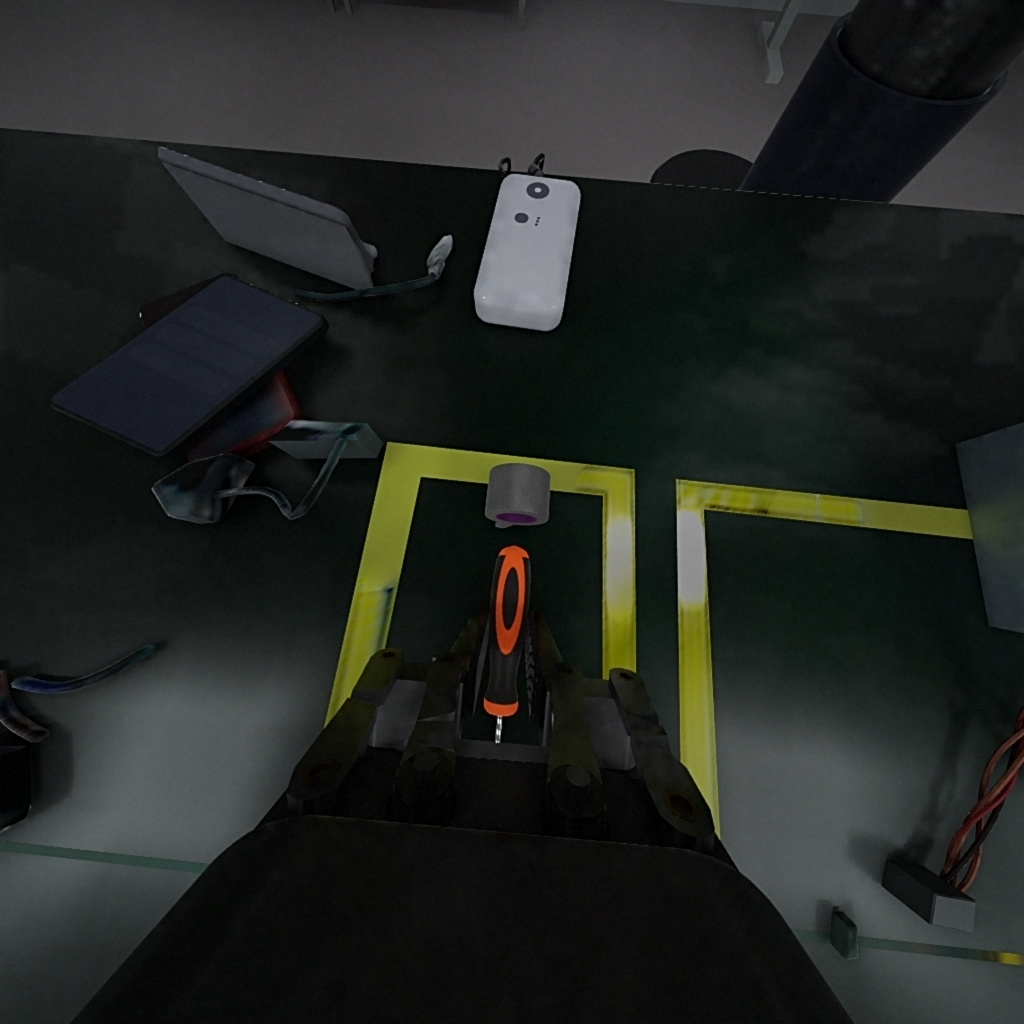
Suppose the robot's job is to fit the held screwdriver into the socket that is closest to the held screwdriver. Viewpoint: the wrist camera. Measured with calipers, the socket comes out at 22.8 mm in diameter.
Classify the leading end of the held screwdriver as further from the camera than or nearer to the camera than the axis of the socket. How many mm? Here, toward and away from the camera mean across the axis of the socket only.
Can't tell exactly from this view: probably between 8.0 mm nearer and 4.0 mm further. A closer look or another angle would help.
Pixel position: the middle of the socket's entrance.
(516, 518)
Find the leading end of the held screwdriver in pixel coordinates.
(514, 545)
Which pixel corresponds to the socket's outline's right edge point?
(535, 519)
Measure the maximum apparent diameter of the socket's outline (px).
37 px
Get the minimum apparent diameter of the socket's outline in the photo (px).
9 px
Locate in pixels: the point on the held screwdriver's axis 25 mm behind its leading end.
(510, 588)
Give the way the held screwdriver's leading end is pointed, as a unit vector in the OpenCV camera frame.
[0.09, -0.96, 0.25]
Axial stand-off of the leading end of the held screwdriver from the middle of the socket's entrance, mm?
16.7 mm
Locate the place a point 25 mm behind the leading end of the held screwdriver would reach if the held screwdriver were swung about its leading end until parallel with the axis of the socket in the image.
(511, 588)
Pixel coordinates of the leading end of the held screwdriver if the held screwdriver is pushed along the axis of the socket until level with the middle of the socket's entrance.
(516, 519)
